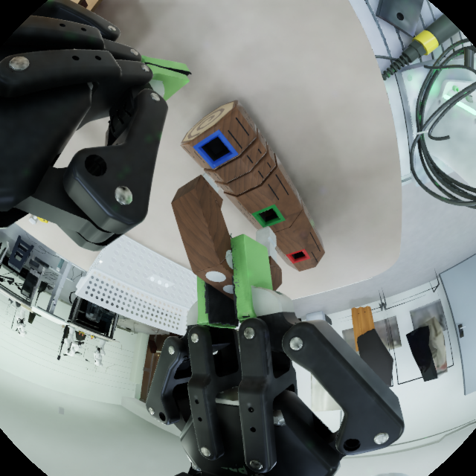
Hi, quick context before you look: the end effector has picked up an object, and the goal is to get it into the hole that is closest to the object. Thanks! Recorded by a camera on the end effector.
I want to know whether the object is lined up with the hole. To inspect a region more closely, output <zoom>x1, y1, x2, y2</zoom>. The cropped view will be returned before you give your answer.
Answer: <zoom>220, 190, 320, 290</zoom>
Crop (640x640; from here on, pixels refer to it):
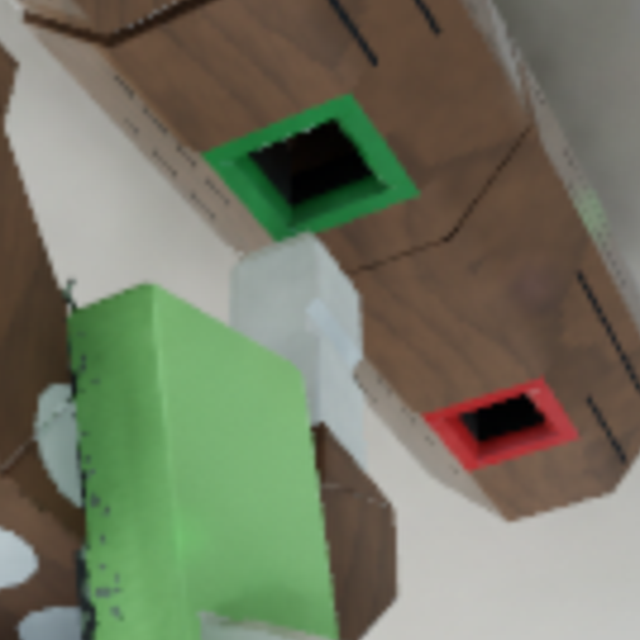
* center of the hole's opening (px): x=312, y=174
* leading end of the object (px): x=295, y=262
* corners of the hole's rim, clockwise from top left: x=237, y=160, x=337, y=120, x=385, y=187, x=289, y=223
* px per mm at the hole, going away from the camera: 5.3
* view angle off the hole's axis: 47°
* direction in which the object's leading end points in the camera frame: [0.09, -0.74, 0.67]
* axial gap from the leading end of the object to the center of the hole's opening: 10.5 mm
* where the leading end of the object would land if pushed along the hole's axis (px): x=291, y=201
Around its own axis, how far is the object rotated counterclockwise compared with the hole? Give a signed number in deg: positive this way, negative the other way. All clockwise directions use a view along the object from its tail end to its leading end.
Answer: 0
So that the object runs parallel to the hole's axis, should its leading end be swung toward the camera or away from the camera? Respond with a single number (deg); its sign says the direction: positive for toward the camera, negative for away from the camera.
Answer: 5
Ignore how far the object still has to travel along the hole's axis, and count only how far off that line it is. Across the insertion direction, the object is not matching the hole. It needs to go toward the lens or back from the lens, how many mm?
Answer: Toward the lens, 4.9 mm.
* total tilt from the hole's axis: 5°
